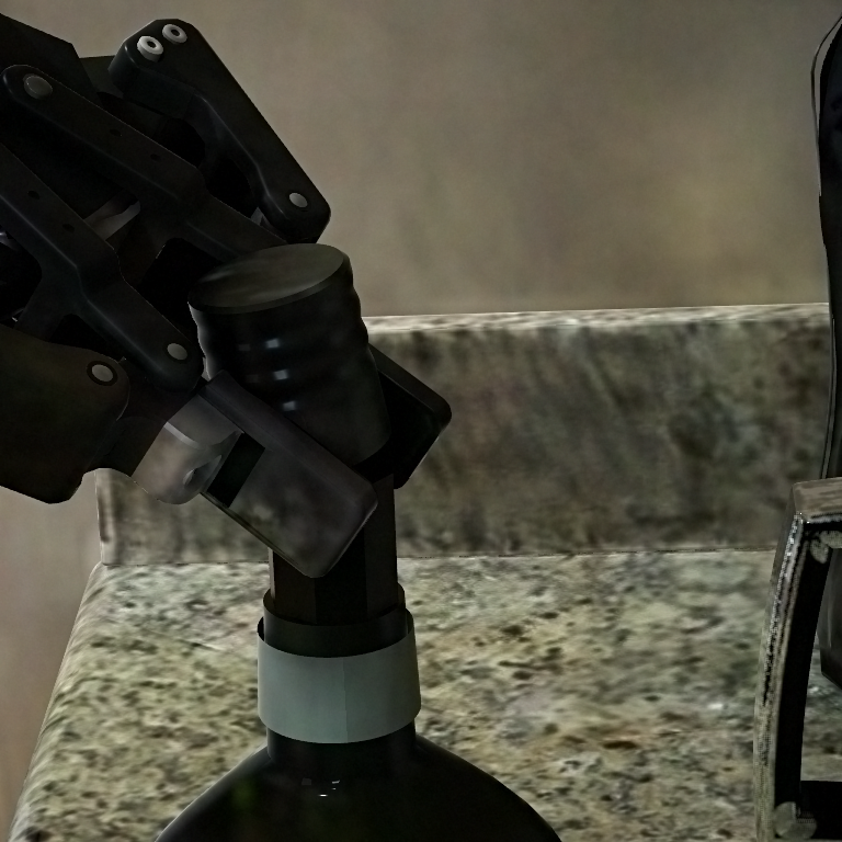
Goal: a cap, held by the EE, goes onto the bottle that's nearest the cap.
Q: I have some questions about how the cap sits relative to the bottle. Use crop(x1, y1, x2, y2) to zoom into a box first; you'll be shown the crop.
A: crop(130, 200, 510, 580)
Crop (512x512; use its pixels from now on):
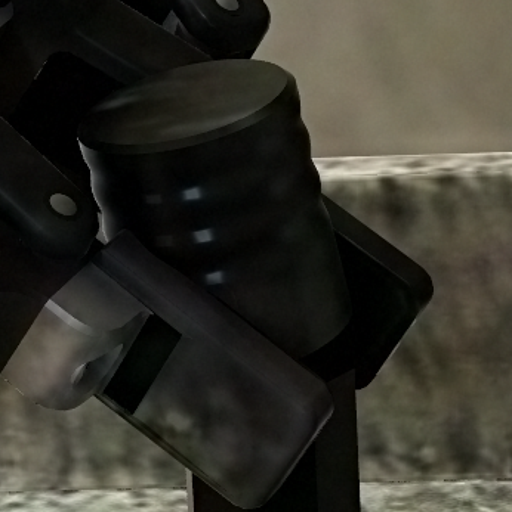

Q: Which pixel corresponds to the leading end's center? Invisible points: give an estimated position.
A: (245, 332)

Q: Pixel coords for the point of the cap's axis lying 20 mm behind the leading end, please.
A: (211, 202)

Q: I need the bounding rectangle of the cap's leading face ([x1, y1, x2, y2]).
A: [138, 283, 352, 382]

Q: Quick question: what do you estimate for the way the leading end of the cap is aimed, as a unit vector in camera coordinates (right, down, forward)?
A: [0.22, 0.90, 0.39]

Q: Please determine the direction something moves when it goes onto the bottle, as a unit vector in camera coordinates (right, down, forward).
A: [0.04, 0.94, 0.34]

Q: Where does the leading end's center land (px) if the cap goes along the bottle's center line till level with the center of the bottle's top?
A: (247, 369)

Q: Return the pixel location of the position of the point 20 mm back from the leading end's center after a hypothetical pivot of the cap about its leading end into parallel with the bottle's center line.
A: (238, 196)

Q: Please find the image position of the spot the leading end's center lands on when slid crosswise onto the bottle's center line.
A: (264, 326)

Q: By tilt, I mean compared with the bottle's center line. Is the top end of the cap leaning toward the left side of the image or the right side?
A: Left side

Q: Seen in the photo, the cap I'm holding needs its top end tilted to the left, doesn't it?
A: No

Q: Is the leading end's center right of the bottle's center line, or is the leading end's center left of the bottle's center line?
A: Left

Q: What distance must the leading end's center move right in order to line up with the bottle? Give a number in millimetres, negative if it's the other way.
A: 3

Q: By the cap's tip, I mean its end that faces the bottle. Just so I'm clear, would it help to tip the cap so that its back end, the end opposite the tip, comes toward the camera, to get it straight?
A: No

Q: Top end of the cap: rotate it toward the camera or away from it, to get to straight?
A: Away

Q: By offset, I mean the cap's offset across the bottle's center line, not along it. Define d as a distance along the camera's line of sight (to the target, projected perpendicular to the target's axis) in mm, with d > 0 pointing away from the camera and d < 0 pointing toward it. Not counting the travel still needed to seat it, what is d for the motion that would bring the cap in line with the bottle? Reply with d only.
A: 2

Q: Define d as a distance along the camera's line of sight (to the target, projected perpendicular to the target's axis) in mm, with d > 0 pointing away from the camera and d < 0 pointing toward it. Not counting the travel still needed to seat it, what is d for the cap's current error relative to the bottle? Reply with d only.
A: -2

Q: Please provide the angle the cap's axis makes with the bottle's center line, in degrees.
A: 11.0

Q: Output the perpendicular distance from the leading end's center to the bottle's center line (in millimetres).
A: 3
